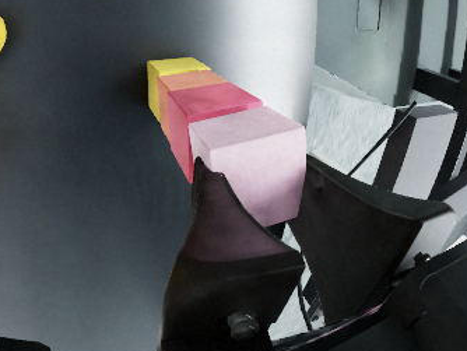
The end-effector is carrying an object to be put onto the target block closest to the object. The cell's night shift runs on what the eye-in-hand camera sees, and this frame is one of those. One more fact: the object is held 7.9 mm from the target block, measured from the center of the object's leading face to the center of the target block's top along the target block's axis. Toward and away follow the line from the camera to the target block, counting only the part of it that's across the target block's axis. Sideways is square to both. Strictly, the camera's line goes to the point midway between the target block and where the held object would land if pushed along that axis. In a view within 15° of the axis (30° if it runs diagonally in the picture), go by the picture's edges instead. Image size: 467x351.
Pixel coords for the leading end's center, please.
(232, 152)
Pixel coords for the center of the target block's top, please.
(226, 143)
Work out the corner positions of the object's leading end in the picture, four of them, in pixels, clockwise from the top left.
(187, 122), (266, 105), (271, 178), (198, 197)
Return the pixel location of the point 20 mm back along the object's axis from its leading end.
(249, 170)
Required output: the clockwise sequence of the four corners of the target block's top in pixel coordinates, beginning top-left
(186, 113), (264, 100), (259, 168), (188, 185)
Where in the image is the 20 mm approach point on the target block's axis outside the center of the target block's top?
(247, 165)
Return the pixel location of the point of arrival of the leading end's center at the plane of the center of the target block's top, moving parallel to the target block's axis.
(225, 144)
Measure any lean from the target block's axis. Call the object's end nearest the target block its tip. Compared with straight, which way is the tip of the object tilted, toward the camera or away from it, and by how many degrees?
Away from the camera, 11°
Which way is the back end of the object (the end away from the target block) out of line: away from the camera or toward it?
Toward it
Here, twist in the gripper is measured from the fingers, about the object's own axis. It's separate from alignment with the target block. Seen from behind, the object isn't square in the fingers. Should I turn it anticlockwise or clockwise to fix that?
clockwise
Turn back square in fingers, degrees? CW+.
+11°
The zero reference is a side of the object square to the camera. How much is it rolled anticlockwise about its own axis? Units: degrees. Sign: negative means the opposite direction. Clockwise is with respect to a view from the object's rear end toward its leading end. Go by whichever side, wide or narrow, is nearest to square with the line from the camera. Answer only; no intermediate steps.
-33
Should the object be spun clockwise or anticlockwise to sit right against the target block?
clockwise
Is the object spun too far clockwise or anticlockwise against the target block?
anticlockwise
